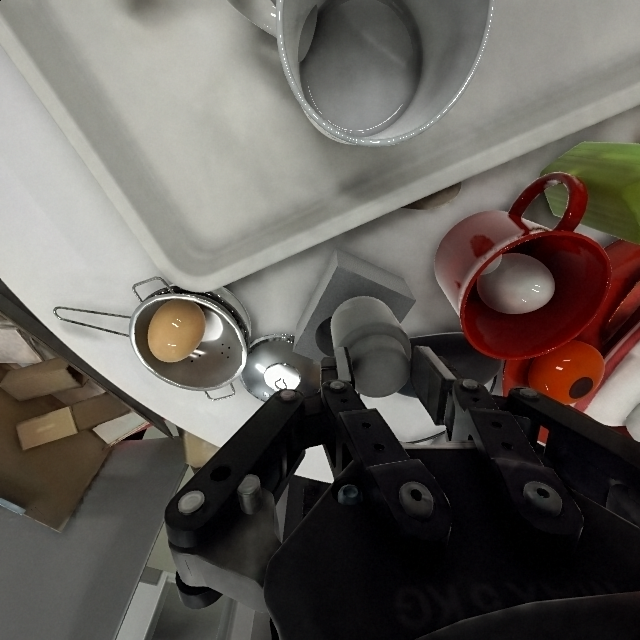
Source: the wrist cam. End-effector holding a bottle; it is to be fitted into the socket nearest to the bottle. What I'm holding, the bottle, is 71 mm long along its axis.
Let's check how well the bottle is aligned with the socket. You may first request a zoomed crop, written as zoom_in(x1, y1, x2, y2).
zoom_in(210, 150, 500, 440)
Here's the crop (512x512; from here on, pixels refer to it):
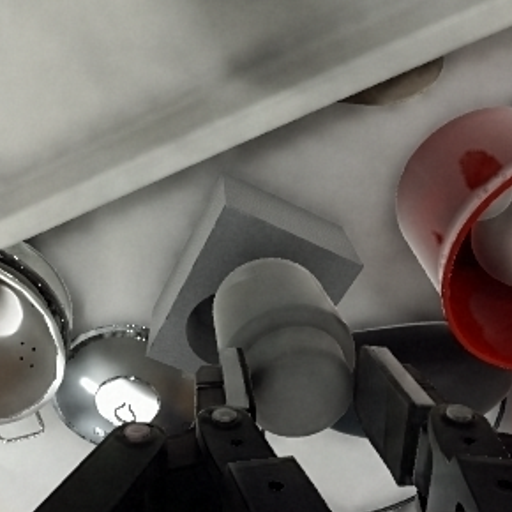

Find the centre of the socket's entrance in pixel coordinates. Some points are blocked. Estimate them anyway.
(235, 330)

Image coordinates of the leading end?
(267, 306)

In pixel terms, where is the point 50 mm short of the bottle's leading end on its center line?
(289, 359)

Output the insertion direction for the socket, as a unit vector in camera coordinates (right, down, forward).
[0.02, -0.50, 0.87]

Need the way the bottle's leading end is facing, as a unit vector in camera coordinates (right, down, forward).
[-0.01, -0.33, 0.94]

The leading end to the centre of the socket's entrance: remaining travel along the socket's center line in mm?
20.8 mm

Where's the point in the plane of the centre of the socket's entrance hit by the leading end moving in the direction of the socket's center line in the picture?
(262, 282)

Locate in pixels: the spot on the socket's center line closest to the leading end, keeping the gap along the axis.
(237, 357)

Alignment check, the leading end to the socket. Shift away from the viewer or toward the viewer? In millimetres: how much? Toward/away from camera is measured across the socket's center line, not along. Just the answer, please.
Away, 22.8 mm

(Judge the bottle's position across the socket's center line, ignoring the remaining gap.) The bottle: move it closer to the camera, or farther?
Farther

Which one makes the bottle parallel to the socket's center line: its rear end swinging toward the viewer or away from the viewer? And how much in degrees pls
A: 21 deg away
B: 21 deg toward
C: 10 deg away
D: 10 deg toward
C

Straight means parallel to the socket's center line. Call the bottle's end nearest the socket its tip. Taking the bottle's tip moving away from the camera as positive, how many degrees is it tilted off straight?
10°

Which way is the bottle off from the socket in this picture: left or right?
right

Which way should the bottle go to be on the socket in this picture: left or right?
left

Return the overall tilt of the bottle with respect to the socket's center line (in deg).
11 deg
